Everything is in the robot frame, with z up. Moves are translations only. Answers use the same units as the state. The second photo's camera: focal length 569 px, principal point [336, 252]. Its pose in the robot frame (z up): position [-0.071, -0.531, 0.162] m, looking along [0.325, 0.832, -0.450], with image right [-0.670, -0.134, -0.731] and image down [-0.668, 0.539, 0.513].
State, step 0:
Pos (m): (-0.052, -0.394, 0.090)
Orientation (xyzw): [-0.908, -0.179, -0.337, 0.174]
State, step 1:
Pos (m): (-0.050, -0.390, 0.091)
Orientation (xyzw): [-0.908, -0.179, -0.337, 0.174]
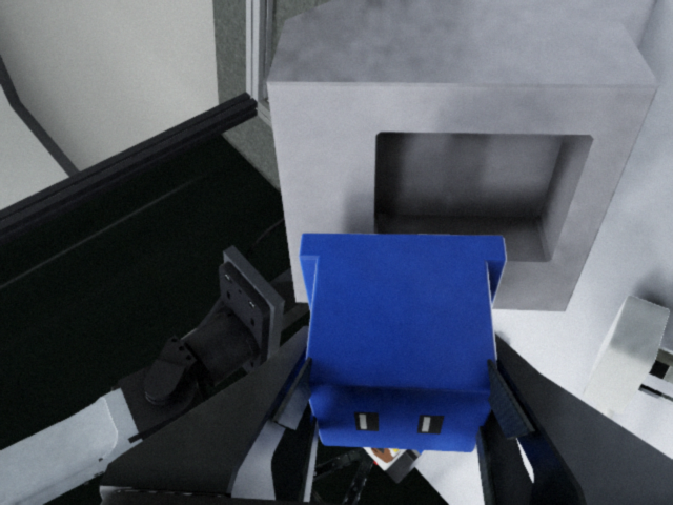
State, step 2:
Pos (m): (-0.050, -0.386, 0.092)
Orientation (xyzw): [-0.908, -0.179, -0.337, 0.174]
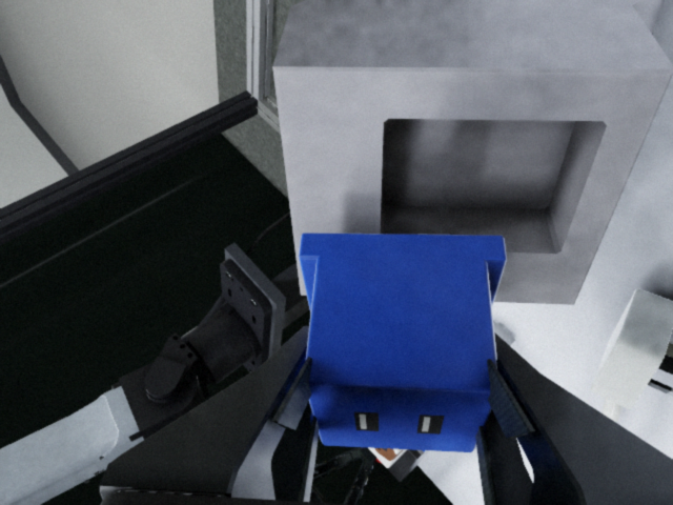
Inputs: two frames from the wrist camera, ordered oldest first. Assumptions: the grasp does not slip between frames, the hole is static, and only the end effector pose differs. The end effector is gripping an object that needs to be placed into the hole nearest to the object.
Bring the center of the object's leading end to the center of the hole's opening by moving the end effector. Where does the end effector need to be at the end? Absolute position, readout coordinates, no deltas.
(-0.051, -0.409, 0.067)
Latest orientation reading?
[-0.908, -0.179, -0.337, 0.174]
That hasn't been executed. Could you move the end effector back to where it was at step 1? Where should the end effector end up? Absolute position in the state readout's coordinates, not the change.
(-0.050, -0.390, 0.091)
